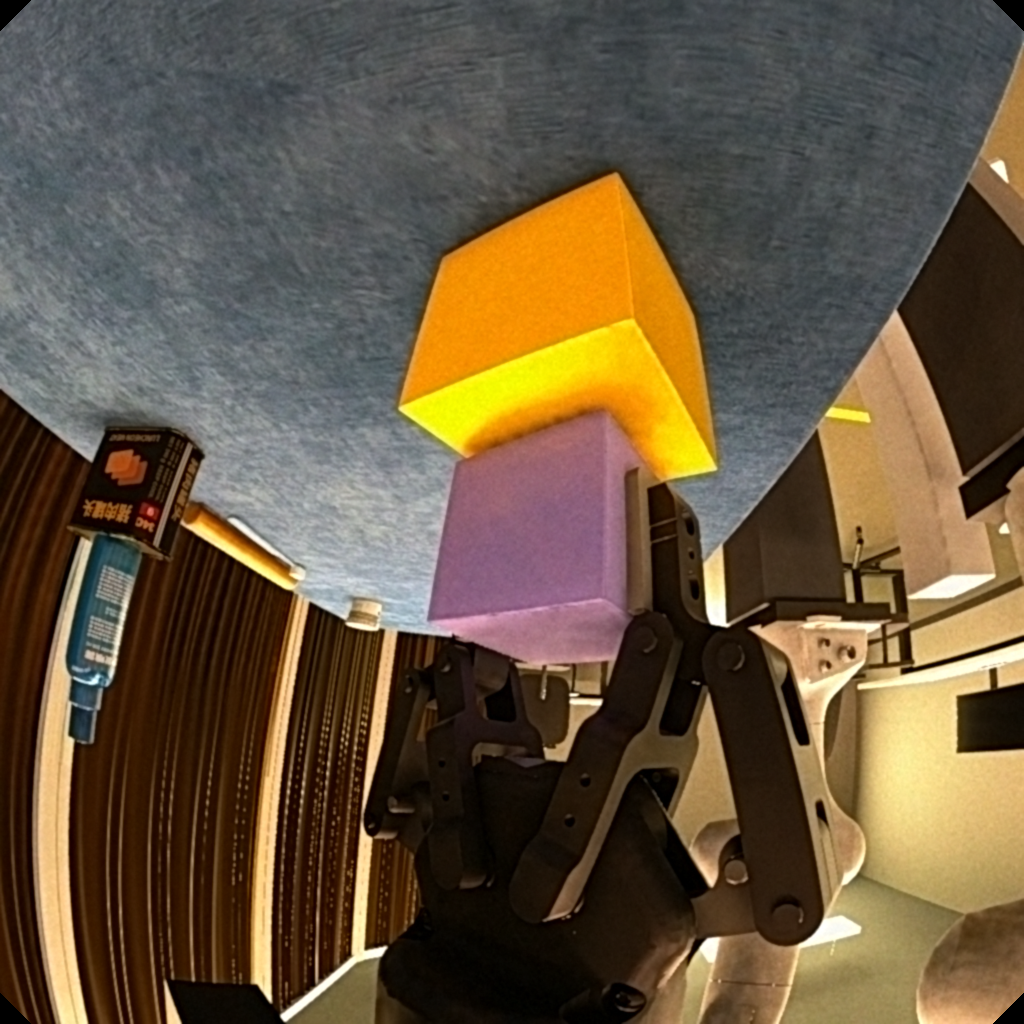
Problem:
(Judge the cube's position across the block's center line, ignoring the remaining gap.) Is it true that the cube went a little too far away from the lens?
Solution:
Yes

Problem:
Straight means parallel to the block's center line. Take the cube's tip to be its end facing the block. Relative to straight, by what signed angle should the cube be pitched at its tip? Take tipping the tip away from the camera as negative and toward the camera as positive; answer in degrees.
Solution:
+6°

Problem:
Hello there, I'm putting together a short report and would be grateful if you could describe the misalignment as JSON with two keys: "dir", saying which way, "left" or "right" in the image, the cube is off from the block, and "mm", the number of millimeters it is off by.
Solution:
{"dir": "right", "mm": 0.6}

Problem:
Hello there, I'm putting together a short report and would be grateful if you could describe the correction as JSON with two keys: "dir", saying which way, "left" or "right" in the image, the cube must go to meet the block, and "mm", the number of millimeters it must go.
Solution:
{"dir": "left", "mm": 0.6}

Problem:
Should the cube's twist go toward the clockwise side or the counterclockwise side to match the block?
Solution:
clockwise

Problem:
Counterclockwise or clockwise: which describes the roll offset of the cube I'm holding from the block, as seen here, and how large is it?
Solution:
Counterclockwise, 2°.
